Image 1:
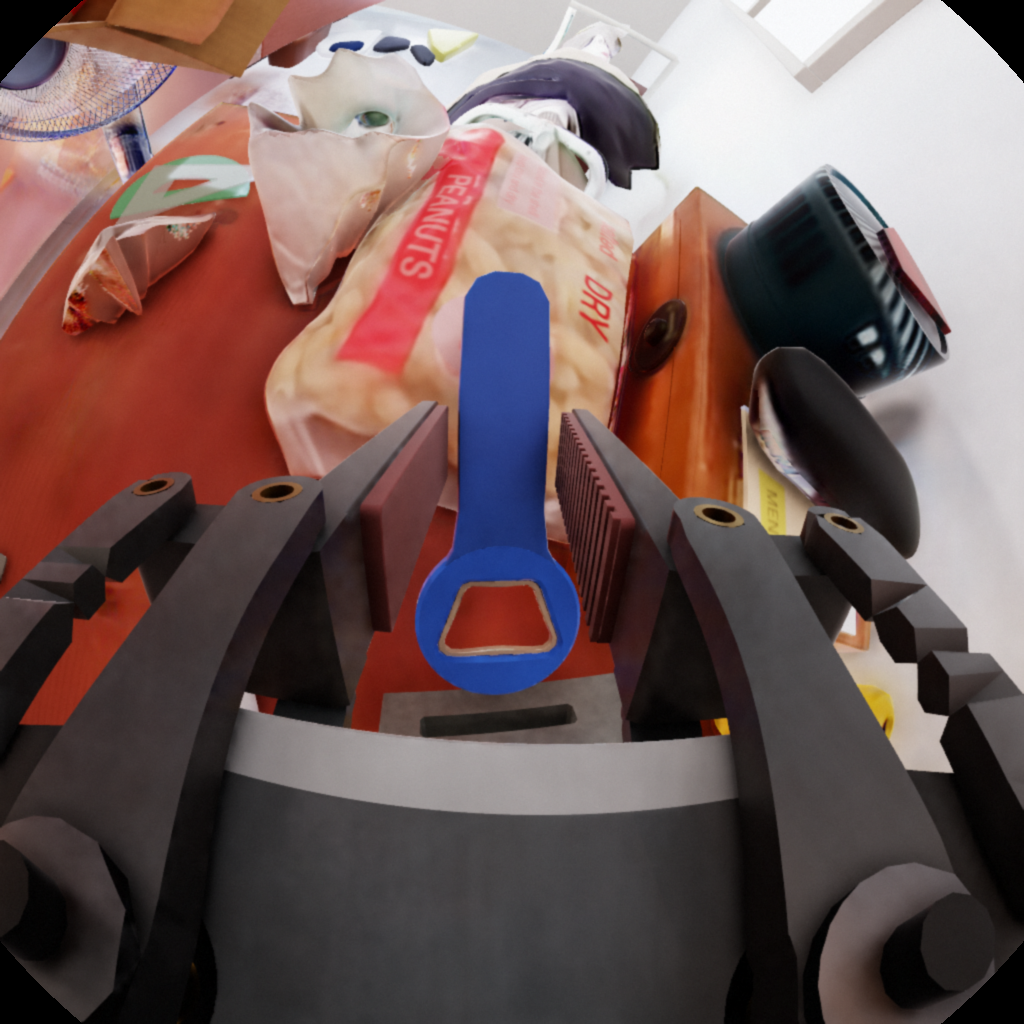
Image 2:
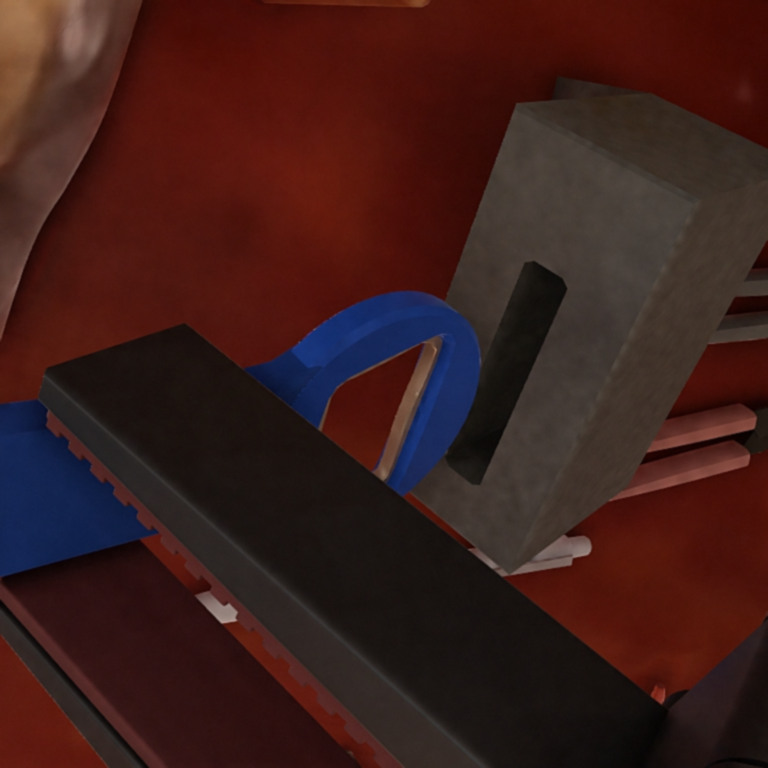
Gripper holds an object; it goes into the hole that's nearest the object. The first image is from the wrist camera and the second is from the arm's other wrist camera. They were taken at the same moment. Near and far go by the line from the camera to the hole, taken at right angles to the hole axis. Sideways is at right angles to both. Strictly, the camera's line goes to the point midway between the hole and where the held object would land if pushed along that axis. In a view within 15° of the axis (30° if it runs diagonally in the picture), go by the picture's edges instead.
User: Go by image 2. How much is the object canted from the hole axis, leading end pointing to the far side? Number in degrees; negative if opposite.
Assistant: -3
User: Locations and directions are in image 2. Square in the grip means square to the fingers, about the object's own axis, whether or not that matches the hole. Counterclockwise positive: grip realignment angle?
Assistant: -8°
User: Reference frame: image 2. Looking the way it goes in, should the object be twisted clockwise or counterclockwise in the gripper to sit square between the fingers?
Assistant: It should be twisted clockwise in the gripper.
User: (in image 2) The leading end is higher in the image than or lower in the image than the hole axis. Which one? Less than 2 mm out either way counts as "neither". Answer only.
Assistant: neither
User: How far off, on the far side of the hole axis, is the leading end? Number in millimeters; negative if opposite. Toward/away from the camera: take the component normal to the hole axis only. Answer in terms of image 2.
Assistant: 0.0
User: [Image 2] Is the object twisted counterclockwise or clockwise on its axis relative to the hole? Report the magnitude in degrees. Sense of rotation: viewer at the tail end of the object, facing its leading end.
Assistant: counterclockwise, 1°
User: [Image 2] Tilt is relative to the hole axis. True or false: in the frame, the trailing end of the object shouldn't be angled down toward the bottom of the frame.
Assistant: False
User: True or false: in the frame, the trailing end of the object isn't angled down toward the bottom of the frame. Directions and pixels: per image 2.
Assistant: True
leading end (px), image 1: x=497, y=691
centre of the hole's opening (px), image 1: x=498, y=721
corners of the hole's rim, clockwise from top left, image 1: x=420, y=716, x=571, y=703, x=578, y=722, x=419, y=737
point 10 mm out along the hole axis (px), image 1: x=497, y=699
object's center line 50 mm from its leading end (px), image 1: x=500, y=535
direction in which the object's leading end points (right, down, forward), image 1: [-0.03, 0.99, 0.14]
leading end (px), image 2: x=461, y=400
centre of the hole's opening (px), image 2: x=501, y=380
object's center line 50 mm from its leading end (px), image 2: x=242, y=444
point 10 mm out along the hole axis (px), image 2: x=472, y=393
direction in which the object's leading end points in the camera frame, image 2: [0.74, -0.13, 0.66]
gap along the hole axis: 13.8 mm
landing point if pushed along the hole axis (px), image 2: x=501, y=381
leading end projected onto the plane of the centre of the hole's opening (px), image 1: x=498, y=722
